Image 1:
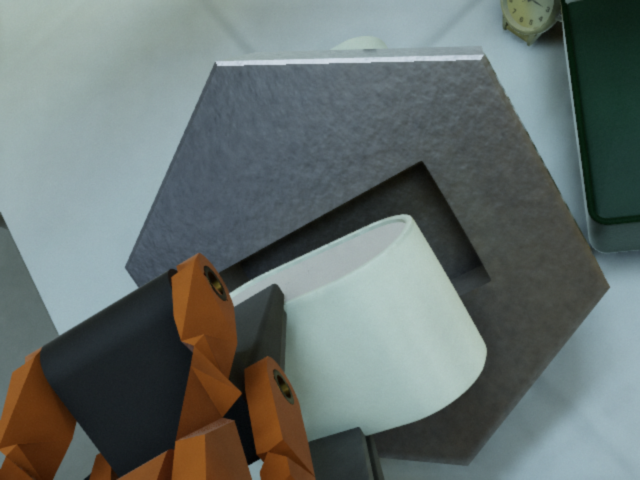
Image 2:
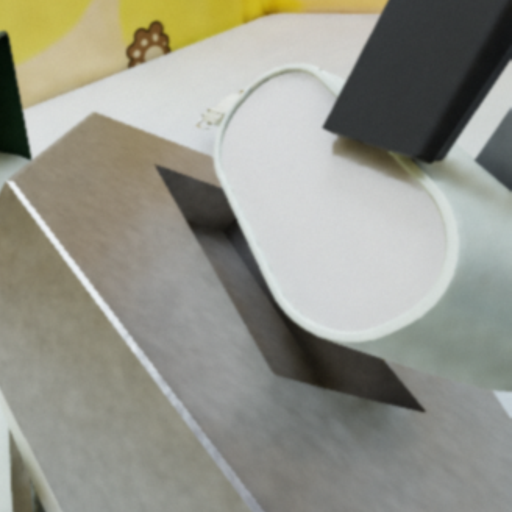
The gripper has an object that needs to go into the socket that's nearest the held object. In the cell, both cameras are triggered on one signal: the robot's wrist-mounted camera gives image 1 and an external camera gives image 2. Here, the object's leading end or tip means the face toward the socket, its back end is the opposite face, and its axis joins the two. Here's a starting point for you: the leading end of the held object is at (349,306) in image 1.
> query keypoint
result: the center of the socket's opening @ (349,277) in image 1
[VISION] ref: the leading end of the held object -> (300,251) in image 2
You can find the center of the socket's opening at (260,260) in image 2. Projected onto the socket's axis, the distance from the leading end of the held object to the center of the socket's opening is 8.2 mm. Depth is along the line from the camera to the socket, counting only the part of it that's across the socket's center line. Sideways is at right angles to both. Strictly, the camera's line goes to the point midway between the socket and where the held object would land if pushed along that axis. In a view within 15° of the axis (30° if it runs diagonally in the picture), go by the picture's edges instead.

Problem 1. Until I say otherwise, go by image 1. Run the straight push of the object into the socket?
Not yet. Tilt the object's back end 5° right and 8° closer to the camera, pivoting on its leading end. Shift the object 3.4 mm left and 5.2 mm closer to the camera. Then push it straight in.
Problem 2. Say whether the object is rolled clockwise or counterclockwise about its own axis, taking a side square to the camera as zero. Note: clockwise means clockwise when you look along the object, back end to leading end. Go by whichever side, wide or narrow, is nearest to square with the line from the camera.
Clockwise
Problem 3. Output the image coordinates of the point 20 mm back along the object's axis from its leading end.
(329,340)
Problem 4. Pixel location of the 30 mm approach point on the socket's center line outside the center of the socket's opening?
(332,318)
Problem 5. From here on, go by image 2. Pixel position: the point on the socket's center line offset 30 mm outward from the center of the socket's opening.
(338,179)
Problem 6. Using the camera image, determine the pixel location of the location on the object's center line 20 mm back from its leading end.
(364,205)
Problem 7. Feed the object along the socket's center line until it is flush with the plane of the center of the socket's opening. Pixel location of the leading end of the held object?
(280,271)
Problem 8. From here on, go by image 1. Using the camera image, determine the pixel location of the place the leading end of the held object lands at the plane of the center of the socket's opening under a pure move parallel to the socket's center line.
(353,295)
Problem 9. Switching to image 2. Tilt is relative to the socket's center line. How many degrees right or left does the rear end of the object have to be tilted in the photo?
8° left.
